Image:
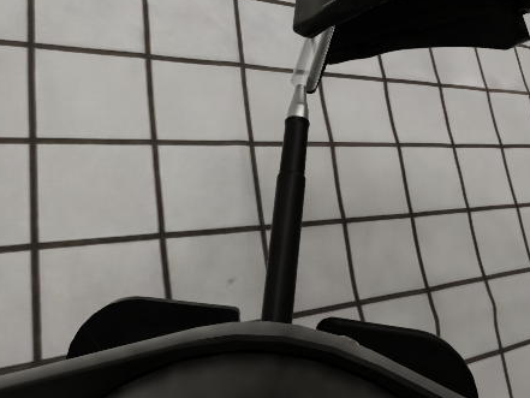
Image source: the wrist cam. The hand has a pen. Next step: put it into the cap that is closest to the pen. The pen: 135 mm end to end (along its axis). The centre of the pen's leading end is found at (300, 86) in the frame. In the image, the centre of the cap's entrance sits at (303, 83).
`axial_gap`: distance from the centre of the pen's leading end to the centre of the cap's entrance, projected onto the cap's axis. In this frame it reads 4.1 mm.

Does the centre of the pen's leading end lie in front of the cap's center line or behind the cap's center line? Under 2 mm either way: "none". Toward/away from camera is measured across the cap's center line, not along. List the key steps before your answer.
Leading end at (300, 86), cap at (303, 83)
Gap along the axis ≈ 4.1 mm
Pushed straight in, it lands at (303, 77)
Its miss has a component of 5.5 px toward the viewer
Scale that way ≈ 1.6 px/mm
Offset = 5.5 / 1.6 = 3.4 mm
Answer: In front
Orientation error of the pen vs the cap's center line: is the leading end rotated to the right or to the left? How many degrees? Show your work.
Leading end at (300, 86)
50 mm back along its center line: (287, 216)
If it were straight, that would be at (259, 212)
The difference has a component of 27.7 px to the right
At about 3.24 px/mm, that's 27.7 / 3.24 = 8.5 mm
Its tail end leans asin(8.5 / 50) = 10° that way, so its leading end points to the left
Answer: Left, 10 degrees
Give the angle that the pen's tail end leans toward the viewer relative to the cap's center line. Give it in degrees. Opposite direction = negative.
3
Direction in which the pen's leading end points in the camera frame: [0.11, -0.83, 0.54]
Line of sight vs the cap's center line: 55 degrees
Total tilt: 10 degrees
